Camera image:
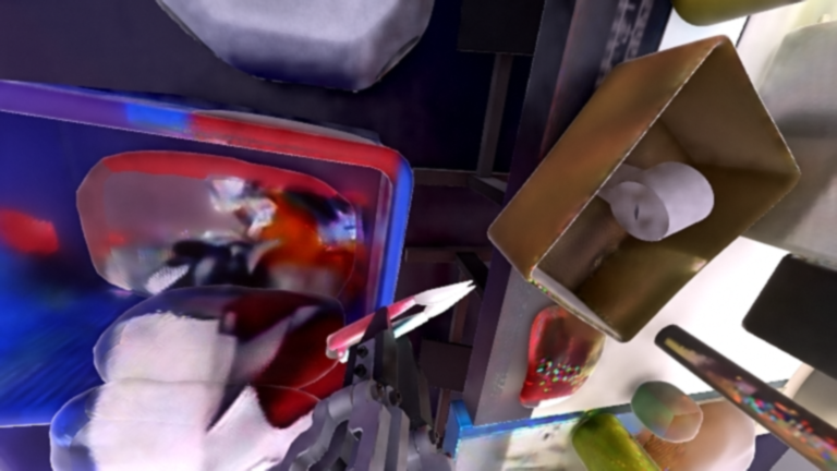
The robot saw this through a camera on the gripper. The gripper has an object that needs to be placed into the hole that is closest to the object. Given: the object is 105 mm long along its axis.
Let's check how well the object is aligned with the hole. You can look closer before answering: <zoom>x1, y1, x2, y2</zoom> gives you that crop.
<zoom>350, 110, 670, 430</zoom>
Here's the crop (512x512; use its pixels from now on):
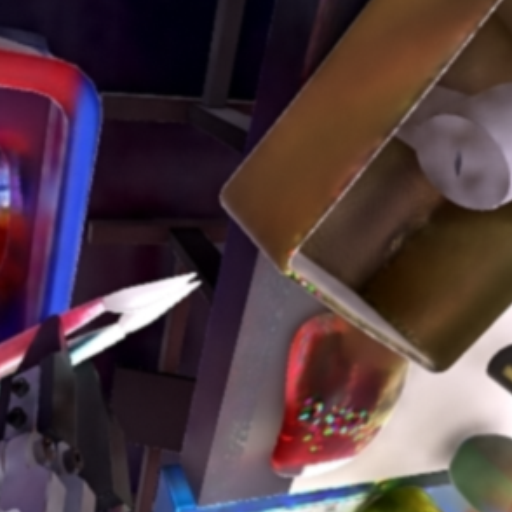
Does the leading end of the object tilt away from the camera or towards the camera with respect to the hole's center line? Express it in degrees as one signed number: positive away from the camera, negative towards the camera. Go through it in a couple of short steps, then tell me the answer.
If it were straight, the object would be seen about 83° from end-on
It's seen about 93° from end-on
Its back end leans 93 - 83 = 10° away from the camera, so its leading end points towards the camera
Final answer: -10
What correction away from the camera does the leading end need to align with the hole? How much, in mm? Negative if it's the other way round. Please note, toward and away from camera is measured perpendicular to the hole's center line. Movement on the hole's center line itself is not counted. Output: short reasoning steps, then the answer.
Leading end at (198, 277), hole at (458, 162)
Gap along the axis ≈ 109.1 mm
Pushed straight in, it lands at (458, 154)
Its miss has a component of 5.0 px towards the camera
Scale that way ≈ 1.97 px/mm
Offset = 5.0 / 1.97 = 2.5 mm
Final answer: 2.5
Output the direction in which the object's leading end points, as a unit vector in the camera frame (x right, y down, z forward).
[0.87, -0.46, -0.15]
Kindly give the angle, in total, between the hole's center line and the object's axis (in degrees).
10
